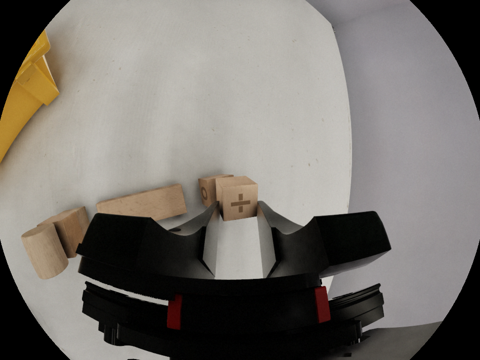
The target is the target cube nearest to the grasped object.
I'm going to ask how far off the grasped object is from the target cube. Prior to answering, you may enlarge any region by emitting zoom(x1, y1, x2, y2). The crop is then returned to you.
zoom(190, 150, 290, 250)
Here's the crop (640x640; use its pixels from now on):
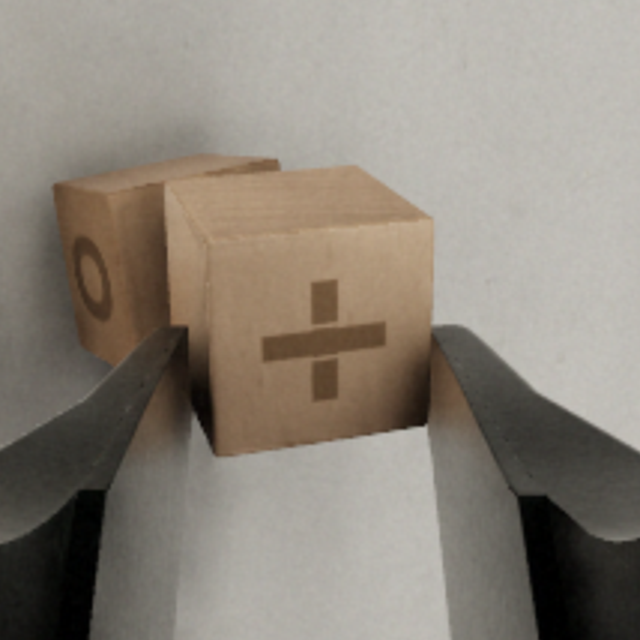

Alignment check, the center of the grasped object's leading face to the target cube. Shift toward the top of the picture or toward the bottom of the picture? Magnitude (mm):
2.4 mm down

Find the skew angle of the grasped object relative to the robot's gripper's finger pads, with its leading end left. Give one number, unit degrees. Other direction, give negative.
17

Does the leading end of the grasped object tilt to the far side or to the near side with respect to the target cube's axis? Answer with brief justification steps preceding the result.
Leading end at x=265, y=266
30 mm back along its center line: x=325, y=341
If it were straight, that would be at x=375, y=293
The difference has a component of 31.5 px to the near side
At about 6.52 px/mm, that's 31.5 / 6.52 = 4.8 mm
Its rear end leans asin(4.8 / 30) = 9° that way, so its leading end points to the far side
Answer: far side

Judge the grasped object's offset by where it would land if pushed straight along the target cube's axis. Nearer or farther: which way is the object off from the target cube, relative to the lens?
Farther

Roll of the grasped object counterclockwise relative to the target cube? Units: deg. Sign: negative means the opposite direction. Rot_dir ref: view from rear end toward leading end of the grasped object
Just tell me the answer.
-4

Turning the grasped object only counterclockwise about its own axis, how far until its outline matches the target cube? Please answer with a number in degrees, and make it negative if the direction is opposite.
4
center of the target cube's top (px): x=211, y=269
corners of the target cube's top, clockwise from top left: x=106, y=192, x=281, y=156, x=307, y=337, x=140, y=386
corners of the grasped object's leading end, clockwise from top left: x=162, y=179, x=358, y=163, x=358, y=344, x=173, y=368
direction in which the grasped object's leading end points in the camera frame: [-0.30, -0.25, 0.92]
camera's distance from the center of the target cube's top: 17.1 cm
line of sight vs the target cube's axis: 26°
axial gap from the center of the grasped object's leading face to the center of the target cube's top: 9.1 mm
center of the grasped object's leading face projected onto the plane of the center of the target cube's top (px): x=238, y=259
